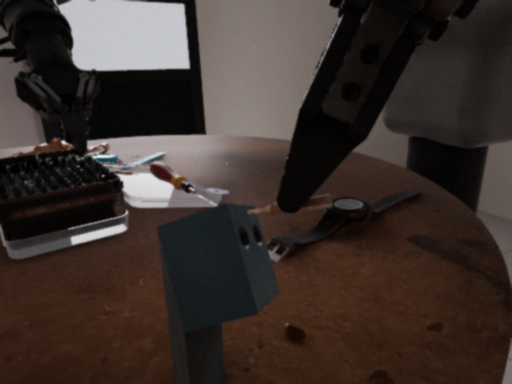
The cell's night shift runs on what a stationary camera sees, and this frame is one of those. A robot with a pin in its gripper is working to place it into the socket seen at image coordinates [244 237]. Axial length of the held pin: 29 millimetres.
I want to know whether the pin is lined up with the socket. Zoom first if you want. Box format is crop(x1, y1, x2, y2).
crop(200, 130, 340, 270)
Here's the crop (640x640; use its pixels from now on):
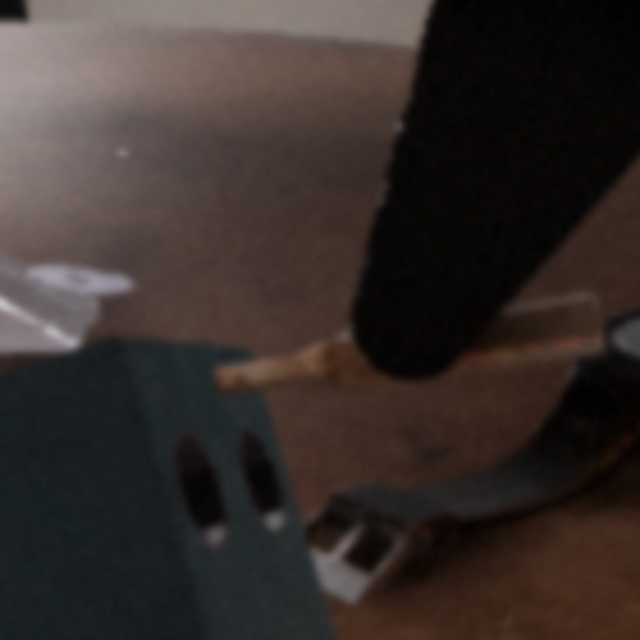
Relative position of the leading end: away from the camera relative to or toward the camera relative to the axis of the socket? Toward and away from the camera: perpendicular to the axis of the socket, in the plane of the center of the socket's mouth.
toward
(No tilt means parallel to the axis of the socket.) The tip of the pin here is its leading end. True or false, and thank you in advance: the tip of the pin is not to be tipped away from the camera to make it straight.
False
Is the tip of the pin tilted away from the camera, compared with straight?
No
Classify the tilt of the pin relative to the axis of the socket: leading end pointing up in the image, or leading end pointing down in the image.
up
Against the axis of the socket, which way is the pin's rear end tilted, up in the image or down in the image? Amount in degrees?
down, 9 degrees
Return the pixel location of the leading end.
[218, 382]
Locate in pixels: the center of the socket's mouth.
[201, 490]
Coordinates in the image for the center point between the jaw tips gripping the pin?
[372, 398]
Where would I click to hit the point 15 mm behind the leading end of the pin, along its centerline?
[413, 351]
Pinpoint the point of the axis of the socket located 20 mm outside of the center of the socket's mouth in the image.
[445, 413]
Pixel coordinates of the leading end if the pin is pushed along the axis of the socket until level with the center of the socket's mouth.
[164, 400]
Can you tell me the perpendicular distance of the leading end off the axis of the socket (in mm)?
8 mm
